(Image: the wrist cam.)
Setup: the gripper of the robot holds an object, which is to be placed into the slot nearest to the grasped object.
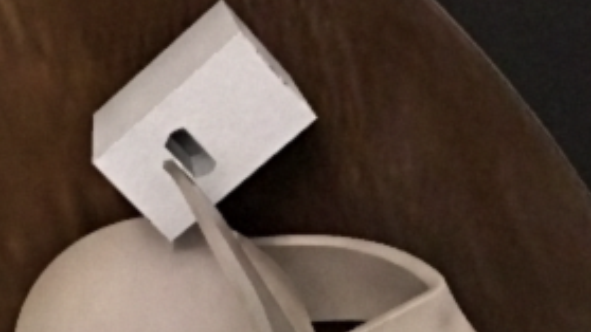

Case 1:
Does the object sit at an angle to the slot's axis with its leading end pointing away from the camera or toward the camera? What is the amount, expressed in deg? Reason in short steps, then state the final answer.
If it were straight, the object would be seen about 19° from end-on
It's seen about 18° from end-on
Its back end leans 19 - 18 = 1° toward the camera, so its leading end points away from the camera
Final answer: Away, 1 degree

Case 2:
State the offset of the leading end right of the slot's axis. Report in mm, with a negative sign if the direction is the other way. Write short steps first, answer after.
Leading end at (180, 176), slot at (190, 153)
Gap along the axis ≈ 16.7 mm
Pushed straight in, it lands at (175, 151)
Its miss has a component of 14.0 px left
Scale that way ≈ 4.59 px/mm
Offset = 14.0 / 4.59 = 3.1 mm
Final answer: -3.1

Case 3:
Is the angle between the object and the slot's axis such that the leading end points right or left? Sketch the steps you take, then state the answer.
Leading end at (180, 176)
50 mm back along its center line: (229, 259)
If it were straight, that would be at (200, 274)
The difference has a component of 31.3 px right
At about 6.15 px/mm, that's 31.3 / 6.15 = 5.1 mm
Its back end leans asin(5.1 / 50) = 6° that way, so its leading end points left
Final answer: Left

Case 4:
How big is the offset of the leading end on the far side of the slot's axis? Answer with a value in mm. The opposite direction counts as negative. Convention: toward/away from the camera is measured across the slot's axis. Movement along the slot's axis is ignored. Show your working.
Leading end at (180, 176), slot at (190, 153)
Gap along the axis ≈ 16.7 mm
Pushed straight in, it lands at (175, 151)
Its miss has a component of 5.6 px toward the camera
Scale that way ≈ 4.36 px/mm
Offset = 5.6 / 4.36 = 1.3 mm
Final answer: -1.3

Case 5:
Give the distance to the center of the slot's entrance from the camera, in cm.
24.6 cm

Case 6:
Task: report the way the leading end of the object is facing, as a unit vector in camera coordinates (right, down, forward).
[-0.13, -0.33, 0.93]

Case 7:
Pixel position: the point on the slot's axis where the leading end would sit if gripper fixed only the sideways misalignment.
(196, 178)
